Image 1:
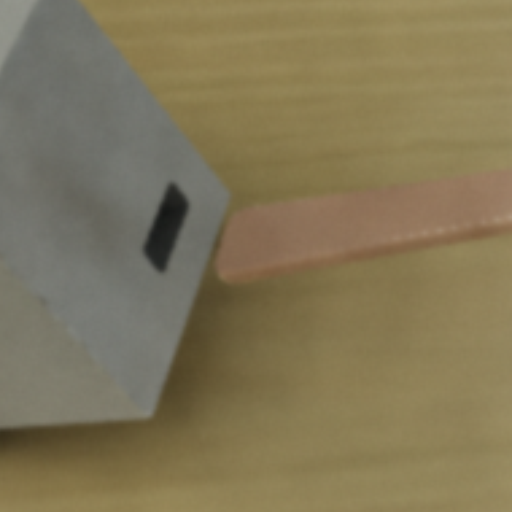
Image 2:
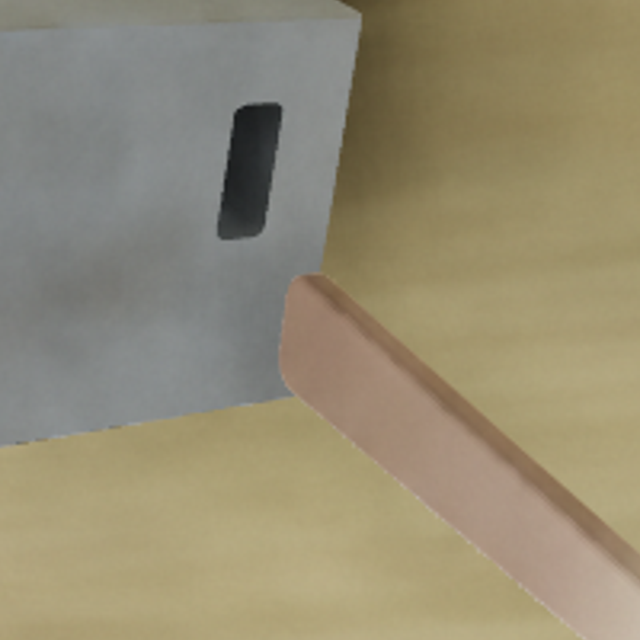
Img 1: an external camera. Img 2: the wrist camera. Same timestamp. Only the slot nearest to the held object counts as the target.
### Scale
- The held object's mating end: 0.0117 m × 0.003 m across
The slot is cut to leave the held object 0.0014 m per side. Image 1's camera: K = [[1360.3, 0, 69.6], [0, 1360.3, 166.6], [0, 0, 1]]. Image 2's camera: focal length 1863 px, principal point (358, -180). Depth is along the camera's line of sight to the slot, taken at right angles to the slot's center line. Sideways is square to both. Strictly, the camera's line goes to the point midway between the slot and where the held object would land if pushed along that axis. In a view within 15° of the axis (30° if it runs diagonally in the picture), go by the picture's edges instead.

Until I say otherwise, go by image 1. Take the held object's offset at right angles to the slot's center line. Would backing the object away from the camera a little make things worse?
No

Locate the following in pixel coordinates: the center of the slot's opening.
(166, 226)

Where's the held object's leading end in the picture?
(224, 248)

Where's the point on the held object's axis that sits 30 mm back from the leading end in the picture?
(423, 214)

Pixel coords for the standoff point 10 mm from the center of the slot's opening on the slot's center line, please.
(222, 216)

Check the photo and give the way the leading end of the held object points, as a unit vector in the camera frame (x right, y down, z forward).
[-0.75, 0.18, 0.64]

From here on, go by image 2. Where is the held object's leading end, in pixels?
(292, 319)

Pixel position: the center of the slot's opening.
(249, 171)

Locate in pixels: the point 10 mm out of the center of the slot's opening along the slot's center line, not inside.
(301, 211)

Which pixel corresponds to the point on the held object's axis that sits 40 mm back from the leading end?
(562, 552)

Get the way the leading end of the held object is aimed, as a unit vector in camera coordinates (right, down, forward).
[-0.54, -0.23, 0.81]

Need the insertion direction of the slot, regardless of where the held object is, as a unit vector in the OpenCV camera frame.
[-0.55, -0.23, 0.80]

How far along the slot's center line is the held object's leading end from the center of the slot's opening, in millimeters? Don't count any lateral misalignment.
14.7 mm

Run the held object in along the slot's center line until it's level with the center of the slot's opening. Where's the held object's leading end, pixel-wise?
(217, 254)

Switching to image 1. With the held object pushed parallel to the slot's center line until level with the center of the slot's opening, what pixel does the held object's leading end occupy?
(140, 261)

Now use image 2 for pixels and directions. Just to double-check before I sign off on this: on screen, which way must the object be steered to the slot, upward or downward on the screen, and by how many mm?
Upward, 8.3 mm

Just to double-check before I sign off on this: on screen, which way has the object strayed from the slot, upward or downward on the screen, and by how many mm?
Downward, 8.3 mm
